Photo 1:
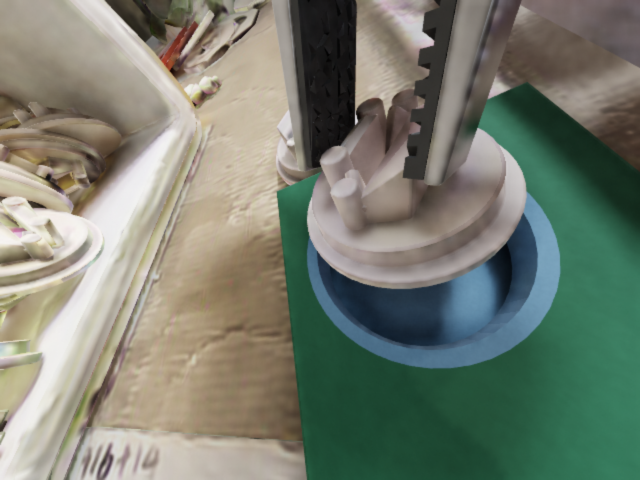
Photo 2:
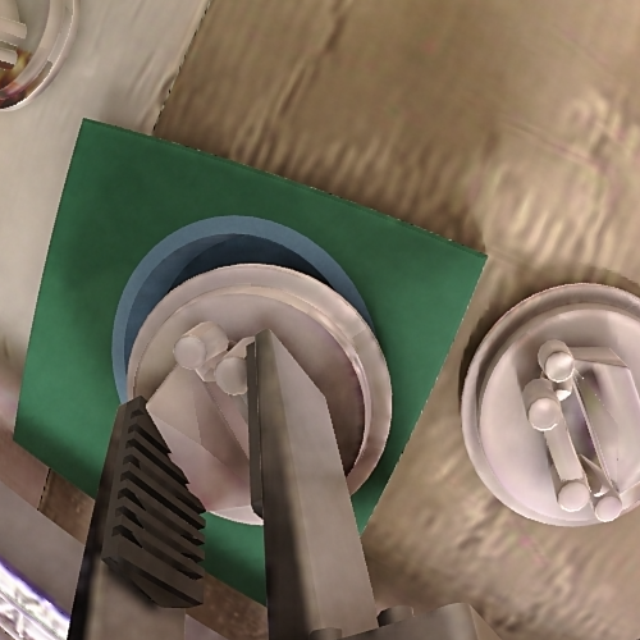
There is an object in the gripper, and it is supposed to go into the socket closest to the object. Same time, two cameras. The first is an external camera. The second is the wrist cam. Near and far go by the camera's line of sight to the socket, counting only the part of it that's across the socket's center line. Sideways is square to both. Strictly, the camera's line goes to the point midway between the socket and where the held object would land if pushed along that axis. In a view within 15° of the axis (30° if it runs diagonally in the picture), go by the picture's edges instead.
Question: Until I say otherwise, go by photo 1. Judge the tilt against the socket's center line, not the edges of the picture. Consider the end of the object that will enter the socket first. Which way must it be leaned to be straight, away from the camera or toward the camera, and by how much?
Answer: Away from the camera, 9.6°
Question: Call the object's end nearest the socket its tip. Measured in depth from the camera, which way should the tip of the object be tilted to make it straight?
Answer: Away from the camera
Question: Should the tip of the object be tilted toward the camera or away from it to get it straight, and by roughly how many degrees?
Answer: Away from the camera, 9.6°
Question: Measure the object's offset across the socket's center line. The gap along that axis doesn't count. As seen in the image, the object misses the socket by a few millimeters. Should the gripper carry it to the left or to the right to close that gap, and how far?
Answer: To the right, 3.3 mm
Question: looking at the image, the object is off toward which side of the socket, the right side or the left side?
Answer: the left side
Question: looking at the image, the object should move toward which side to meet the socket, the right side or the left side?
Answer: the right side
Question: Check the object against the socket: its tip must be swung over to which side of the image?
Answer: Left
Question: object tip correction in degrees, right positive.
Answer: -4.1
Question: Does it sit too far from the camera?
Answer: Yes.
